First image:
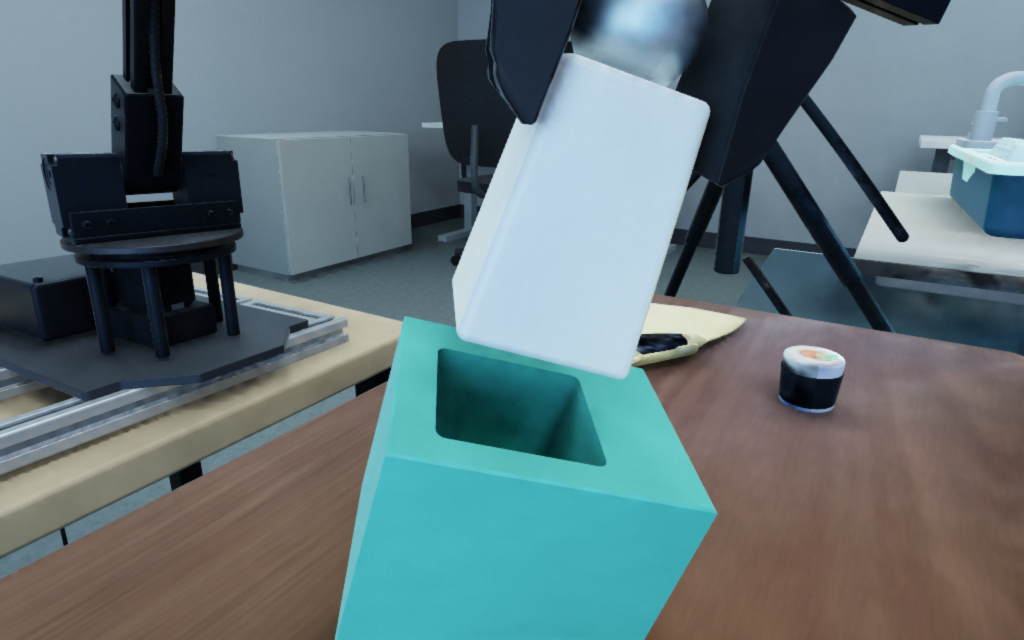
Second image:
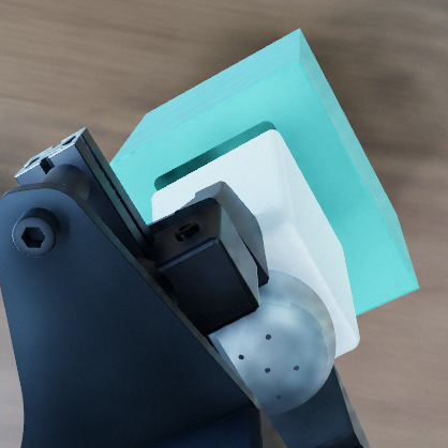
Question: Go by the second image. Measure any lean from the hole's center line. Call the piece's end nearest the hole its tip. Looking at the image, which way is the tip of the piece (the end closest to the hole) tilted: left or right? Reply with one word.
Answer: left
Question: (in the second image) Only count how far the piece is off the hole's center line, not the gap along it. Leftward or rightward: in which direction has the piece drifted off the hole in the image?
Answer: Rightward
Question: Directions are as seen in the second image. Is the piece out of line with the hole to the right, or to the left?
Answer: right
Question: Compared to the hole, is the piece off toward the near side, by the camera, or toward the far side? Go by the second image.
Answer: Toward the near side, 3.2 mm.
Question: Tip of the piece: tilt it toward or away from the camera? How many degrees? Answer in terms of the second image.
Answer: Toward, 2°
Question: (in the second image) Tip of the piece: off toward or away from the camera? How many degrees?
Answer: Away, 2°
